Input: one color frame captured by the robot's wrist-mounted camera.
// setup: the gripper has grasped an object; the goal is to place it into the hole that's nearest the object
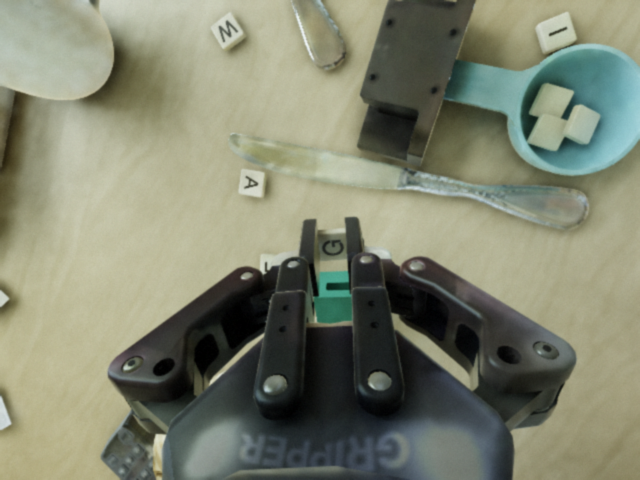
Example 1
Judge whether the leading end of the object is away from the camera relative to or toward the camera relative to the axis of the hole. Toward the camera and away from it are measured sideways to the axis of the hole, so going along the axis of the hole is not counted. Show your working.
Leading end at [334, 258], hole at [343, 286]
Gap along the axis ≈ 26.3 mm
Pushed straight in, it lands at [338, 293]
Its miss has a component of 6.9 px toward the camera
Scale that way ≈ 1.11 px/mm
Offset = 6.9 / 1.11 = 6.2 mm
Final answer: Toward
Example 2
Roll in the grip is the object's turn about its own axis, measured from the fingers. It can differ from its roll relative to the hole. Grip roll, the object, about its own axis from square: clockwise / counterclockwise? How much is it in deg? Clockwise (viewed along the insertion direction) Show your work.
Across its leading end, its midline runs from [317, 259] to [351, 257]
Square in the fingers, that would run from [317, 259] to [351, 257]
So it's rolled about 0°
Final answer: 0 deg
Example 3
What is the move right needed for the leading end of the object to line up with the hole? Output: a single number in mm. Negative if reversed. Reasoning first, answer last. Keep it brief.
Leading end at [334, 258], hole at [343, 286]
Gap along the axis ≈ 26.3 mm
Pushed straight in, it lands at [338, 293]
Its miss has a component of 5.8 px left
Scale that way ≈ 1.64 px/mm
Offset = 5.8 / 1.64 = 3.5 mm
Final answer: 3.5
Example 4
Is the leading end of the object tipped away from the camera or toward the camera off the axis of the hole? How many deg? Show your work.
Leading end at [334, 258]
10 mm back along its center line: [332, 244]
If it were straight, that would be at [332, 243]
The difference has a component of 0.7 px toward the camera
At about 1.03 px/mm, that's 0.7 / 1.03 = 0.7 mm
Its back end leans asin(0.7 / 10) = 4° that way, so its leading end points away from the camera
Final answer: Away, 4 deg
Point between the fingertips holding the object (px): [331, 233]
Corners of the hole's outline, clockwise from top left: [326, 282], [360, 281], [360, 289], [325, 290]
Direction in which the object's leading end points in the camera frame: [0.12, 0.80, 0.59]
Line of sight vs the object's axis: 50 deg
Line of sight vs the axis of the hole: 49 deg
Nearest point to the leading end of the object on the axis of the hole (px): [339, 251]
